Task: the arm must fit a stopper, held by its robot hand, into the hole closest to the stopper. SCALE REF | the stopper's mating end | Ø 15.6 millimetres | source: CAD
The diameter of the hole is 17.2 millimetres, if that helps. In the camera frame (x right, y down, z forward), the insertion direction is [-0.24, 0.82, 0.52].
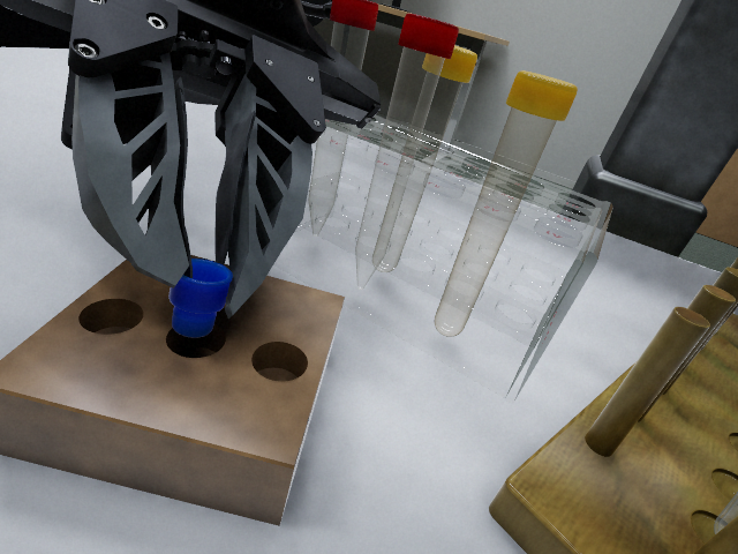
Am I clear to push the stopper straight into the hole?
Not yet. Tilt the stopper's tail end 7.0° to the left and 9.0° nearer to the camera, pivoting on its bottom. Move the stopper 1 mm to the right and 1 mm further from the camera. Then push it straight in.
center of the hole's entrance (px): (196, 338)
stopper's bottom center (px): (191, 328)
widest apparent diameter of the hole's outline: 60 px
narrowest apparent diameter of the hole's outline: 38 px
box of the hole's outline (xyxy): [166, 320, 225, 357]
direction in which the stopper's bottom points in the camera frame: [-0.30, 0.89, 0.34]
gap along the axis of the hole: 5 mm
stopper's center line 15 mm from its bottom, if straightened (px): (193, 288)
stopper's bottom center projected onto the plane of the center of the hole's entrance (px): (191, 340)
